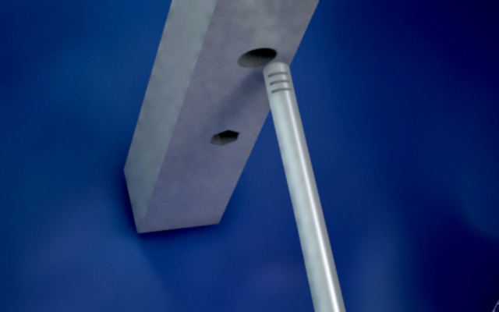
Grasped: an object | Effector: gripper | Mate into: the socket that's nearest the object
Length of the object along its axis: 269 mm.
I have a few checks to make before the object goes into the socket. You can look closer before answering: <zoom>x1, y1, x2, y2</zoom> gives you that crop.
<zoom>200, 40, 350, 190</zoom>
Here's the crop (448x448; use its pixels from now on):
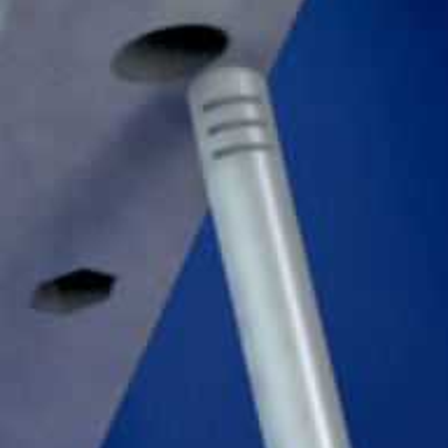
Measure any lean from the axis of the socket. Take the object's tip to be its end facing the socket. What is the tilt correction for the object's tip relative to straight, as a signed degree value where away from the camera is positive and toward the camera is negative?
+5°
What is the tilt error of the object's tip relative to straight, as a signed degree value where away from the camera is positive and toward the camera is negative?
-5°
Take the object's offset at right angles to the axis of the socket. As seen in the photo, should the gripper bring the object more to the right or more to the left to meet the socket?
It should bring it more to the left.
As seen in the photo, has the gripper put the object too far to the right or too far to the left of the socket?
It has put it too far to the right.
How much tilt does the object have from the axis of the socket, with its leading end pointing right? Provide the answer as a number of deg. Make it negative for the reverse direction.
+1
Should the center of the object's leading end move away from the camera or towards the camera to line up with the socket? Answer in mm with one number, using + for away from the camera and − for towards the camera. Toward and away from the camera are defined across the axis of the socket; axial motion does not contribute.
-2.5
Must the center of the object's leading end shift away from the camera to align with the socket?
no
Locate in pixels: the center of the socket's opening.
(172, 52)
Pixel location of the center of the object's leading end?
(223, 77)
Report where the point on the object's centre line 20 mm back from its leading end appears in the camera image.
(270, 257)
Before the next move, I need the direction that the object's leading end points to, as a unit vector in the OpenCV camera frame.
[-0.22, -0.91, 0.36]
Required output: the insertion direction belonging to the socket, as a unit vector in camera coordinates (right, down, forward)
[-0.23, -0.87, 0.44]
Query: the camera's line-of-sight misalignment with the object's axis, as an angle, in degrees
65
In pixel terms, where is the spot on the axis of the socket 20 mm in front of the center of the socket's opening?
(220, 223)
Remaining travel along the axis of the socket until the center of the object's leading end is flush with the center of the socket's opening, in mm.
3.0 mm
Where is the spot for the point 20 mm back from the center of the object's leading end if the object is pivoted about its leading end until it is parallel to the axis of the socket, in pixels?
(273, 249)
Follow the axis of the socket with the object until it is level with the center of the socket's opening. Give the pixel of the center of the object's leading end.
(216, 53)
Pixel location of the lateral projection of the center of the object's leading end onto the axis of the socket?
(179, 77)
